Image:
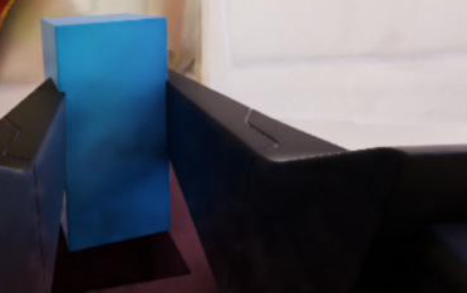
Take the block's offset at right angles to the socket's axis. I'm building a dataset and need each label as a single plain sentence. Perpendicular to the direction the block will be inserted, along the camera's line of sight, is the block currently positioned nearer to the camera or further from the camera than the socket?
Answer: It is positioned further from the camera.

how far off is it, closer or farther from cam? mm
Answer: farther, 11.4 mm

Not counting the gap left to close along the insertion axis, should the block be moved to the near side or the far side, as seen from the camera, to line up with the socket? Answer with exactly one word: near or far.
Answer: near

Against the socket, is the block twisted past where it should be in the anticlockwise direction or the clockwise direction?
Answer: anticlockwise

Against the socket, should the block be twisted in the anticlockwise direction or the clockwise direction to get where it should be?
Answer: clockwise

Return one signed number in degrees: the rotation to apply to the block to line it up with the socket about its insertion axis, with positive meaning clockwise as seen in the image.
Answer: 7

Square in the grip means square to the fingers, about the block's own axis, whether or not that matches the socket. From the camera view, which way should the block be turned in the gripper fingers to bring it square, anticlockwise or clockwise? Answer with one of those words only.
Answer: clockwise

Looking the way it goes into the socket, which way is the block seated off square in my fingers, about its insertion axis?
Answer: Counterclockwise

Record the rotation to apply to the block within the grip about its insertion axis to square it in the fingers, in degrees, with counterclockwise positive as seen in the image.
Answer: -12°
